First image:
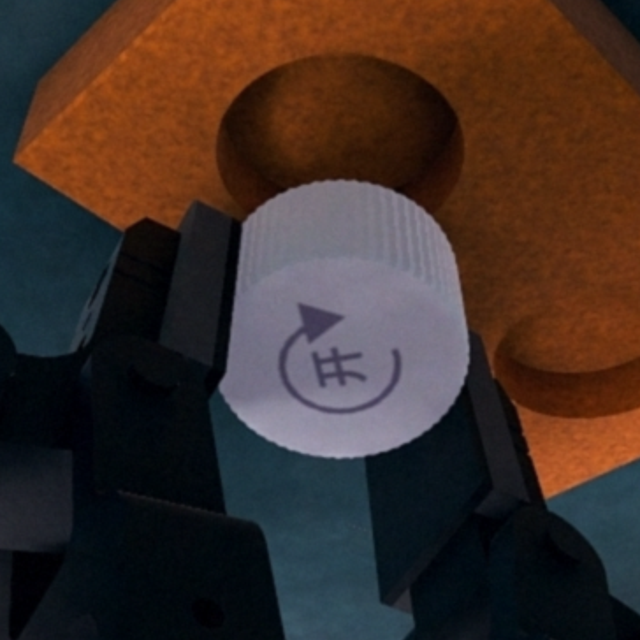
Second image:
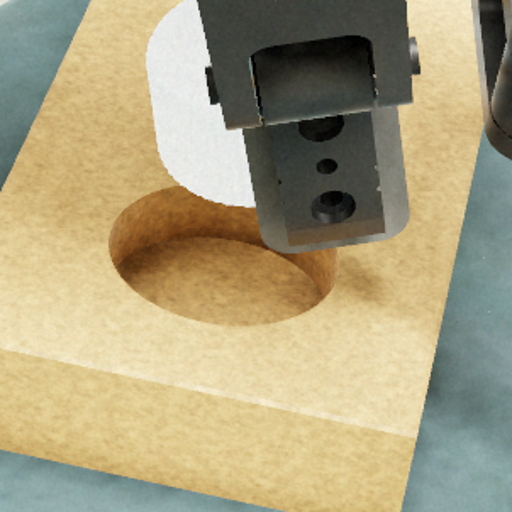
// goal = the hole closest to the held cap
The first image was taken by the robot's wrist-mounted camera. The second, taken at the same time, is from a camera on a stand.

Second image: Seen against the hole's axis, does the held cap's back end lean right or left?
Left

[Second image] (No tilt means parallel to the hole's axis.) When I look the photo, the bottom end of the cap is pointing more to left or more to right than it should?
right

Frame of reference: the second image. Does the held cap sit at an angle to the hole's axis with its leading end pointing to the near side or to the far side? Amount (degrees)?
Far side, 8.9°

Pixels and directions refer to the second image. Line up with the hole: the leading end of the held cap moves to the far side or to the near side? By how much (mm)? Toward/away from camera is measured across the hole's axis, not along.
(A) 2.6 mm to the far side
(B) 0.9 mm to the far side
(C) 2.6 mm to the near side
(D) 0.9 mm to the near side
C

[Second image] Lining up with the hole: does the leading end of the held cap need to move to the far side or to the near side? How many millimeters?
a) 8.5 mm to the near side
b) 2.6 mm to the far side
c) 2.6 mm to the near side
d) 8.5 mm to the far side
c

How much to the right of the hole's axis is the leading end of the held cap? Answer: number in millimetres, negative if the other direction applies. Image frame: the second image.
3.0
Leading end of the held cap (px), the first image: (339, 283)
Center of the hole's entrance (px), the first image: (339, 158)
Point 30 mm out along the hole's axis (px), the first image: (338, 312)
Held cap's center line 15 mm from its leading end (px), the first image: (339, 349)
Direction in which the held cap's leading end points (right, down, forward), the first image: [0.02, -0.55, 0.83]
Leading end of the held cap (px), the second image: (262, 135)
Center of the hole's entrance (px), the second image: (224, 252)
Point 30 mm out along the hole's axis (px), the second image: (247, 94)
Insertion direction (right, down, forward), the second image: [-0.15, 0.77, 0.62]
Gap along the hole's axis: 21.2 mm
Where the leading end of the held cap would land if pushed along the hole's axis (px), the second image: (245, 245)
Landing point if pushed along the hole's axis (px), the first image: (340, 179)
